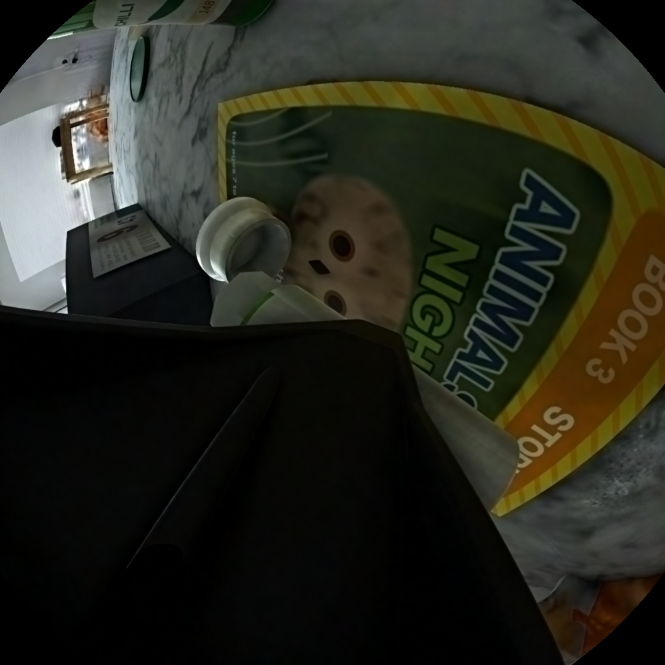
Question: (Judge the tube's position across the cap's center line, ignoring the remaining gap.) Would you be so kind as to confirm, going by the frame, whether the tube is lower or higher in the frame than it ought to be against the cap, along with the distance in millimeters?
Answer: Lower, 16 mm
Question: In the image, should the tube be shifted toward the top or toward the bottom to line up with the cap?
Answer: Toward the top
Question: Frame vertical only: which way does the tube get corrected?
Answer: Toward the top
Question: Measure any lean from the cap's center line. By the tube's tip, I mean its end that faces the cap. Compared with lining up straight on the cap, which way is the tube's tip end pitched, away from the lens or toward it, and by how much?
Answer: Toward the lens, 2°
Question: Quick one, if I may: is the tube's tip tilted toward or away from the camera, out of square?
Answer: Toward
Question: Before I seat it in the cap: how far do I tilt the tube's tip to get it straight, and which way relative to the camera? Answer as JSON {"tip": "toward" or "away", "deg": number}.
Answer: {"tip": "away", "deg": 2}
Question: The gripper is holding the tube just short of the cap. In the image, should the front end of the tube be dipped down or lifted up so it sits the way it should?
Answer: up
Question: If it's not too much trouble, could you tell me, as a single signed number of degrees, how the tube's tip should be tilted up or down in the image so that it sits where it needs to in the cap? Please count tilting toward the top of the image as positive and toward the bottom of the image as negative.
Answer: +2°
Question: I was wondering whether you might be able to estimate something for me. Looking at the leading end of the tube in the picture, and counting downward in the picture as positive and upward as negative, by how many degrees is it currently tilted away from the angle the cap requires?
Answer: +2°
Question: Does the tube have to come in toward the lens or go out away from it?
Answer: out
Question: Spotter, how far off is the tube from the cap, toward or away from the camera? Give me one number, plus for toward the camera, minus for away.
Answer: +6 mm
